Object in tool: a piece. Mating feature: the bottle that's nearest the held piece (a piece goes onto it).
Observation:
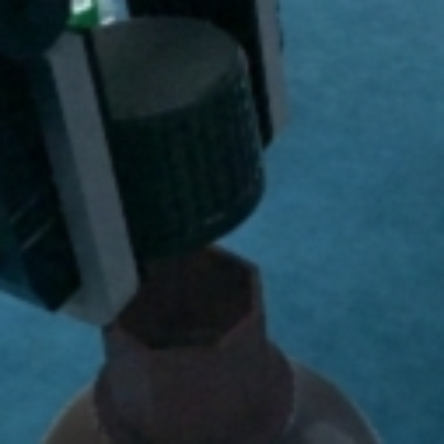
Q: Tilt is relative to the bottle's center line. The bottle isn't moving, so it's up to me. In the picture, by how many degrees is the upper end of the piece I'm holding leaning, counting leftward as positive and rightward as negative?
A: 4.1°
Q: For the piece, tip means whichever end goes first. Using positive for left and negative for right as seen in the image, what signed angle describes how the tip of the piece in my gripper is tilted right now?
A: -4.1°
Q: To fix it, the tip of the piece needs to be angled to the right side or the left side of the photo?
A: It needs to be angled to the left side.
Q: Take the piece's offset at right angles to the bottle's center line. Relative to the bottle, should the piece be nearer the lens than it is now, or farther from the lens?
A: Farther
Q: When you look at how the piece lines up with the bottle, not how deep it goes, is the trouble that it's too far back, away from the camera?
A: No
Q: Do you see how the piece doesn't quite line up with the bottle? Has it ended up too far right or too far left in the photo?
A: It's ended up too far left.
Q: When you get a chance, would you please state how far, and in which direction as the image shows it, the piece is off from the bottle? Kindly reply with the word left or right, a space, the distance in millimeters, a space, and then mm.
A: left 1.8 mm
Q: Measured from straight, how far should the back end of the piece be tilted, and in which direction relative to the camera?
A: 2.0°, away from the camera
